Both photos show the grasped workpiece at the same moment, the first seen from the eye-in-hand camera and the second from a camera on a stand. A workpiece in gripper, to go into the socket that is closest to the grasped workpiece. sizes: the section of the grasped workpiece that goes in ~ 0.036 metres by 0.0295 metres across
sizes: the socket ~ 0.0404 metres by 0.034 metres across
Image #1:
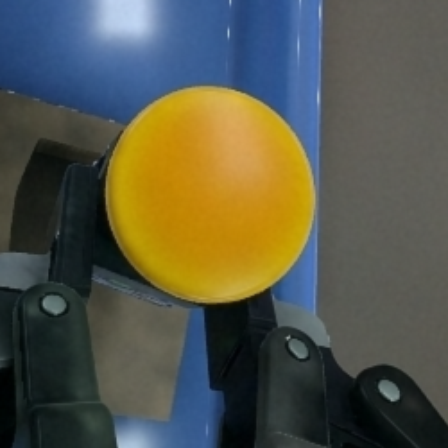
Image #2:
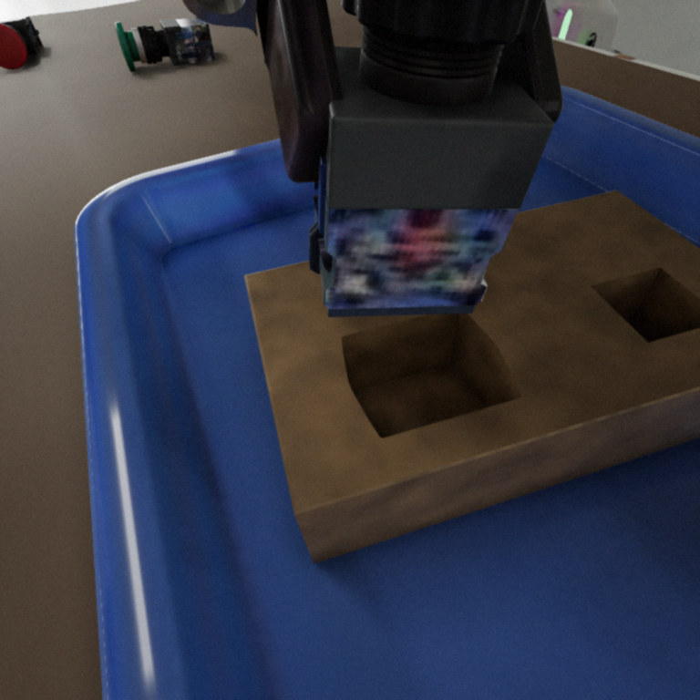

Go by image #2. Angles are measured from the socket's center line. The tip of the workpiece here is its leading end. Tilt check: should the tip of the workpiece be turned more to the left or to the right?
right

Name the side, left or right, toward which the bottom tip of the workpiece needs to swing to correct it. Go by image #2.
right

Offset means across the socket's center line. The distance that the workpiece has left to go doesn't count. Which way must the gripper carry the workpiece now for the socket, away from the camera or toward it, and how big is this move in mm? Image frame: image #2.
Toward the camera, 4.2 mm.

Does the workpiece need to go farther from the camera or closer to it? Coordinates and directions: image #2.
Closer to the camera, by 4.2 mm.

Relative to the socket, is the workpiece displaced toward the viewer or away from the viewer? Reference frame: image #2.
Away from the viewer

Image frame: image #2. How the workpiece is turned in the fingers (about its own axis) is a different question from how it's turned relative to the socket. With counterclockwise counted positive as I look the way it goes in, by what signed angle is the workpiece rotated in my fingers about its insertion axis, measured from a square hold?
-10°

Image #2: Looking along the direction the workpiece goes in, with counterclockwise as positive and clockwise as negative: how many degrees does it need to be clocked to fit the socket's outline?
10°

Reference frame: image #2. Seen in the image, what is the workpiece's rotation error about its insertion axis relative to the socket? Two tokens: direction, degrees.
clockwise 10

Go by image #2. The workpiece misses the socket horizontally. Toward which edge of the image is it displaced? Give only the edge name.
left

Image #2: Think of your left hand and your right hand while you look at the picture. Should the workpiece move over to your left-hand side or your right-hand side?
It should move over to the right-hand side.
